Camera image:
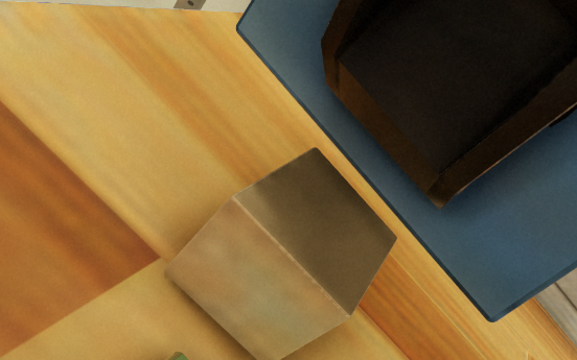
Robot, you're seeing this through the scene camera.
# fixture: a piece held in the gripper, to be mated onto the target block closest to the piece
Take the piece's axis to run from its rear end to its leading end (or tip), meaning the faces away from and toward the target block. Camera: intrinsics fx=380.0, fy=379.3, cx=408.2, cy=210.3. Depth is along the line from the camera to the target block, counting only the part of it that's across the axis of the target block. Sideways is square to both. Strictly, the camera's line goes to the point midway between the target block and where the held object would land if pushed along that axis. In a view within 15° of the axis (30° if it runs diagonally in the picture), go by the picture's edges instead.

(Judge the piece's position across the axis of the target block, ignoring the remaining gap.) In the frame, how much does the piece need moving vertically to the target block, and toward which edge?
1.1 mm, toward the bottom edge

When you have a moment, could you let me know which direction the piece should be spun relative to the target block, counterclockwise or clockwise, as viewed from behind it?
Counterclockwise

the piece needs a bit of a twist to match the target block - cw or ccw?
ccw

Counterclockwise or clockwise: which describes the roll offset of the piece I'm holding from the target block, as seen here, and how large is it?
Clockwise, 13.1°.

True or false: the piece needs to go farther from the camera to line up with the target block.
False

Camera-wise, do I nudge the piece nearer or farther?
nearer

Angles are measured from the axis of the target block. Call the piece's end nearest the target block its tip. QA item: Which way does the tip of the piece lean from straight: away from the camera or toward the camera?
The tip leans 7.1° toward the camera.

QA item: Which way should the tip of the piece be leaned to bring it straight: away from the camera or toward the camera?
The tip should be leaned 7.1° away from the camera.

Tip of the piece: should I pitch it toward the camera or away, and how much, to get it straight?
Away, 7.1°

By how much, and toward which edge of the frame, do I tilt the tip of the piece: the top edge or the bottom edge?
5.7° toward the top edge

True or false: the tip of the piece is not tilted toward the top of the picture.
True

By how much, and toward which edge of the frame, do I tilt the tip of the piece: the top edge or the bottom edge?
5.7° toward the top edge
